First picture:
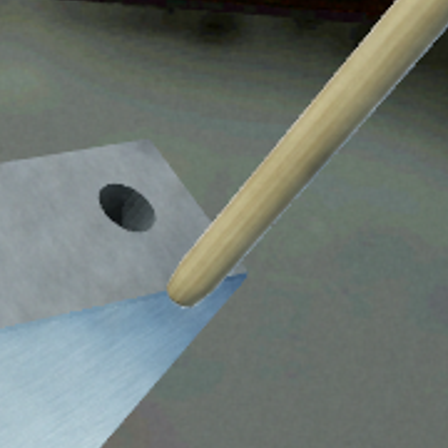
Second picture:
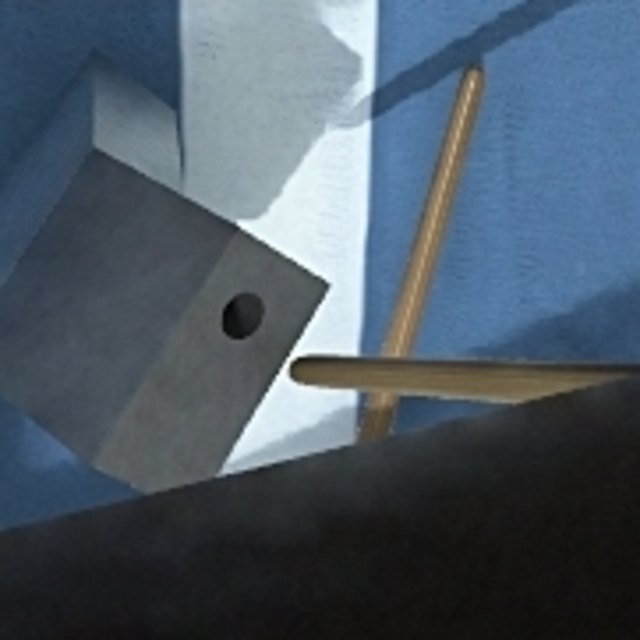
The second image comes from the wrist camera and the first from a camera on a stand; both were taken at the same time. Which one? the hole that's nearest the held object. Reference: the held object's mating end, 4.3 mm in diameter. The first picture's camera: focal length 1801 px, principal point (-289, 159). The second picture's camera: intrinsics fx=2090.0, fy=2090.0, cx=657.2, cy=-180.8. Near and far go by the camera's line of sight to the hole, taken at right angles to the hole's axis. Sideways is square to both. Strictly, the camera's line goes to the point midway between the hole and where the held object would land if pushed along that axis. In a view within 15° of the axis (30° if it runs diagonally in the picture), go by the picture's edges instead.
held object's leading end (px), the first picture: (176, 300)
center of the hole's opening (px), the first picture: (127, 207)
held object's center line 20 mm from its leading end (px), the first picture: (320, 132)
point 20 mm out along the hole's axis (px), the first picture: (239, 59)
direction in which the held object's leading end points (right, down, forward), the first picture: [-0.49, 0.74, 0.46]
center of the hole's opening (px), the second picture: (242, 315)
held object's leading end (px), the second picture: (295, 369)
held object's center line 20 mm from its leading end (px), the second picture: (394, 375)
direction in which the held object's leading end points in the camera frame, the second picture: [-0.70, 0.15, 0.70]
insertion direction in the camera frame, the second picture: [-0.66, -0.14, 0.74]
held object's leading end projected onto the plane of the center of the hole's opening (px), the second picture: (293, 368)
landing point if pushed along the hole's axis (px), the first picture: (173, 303)
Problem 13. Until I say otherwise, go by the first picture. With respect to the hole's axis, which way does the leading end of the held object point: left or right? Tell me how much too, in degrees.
left, 1.3°
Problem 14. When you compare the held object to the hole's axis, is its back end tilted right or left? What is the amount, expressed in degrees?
right, 1.3°
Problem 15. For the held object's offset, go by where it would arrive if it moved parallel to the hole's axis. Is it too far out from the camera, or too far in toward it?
Too far in toward the camera, 7.1 mm.
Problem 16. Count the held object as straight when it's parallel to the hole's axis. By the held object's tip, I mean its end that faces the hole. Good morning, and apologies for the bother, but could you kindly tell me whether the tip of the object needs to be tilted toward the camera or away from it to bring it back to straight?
Away
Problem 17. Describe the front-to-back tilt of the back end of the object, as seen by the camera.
Leaning away from the camera
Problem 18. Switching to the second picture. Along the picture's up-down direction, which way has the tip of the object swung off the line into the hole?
Downward
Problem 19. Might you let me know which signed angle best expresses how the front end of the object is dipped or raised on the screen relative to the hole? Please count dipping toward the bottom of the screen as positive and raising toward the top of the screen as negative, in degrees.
+15.6°
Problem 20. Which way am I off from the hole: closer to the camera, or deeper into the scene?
Deeper into the scene.
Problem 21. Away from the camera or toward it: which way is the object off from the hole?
away
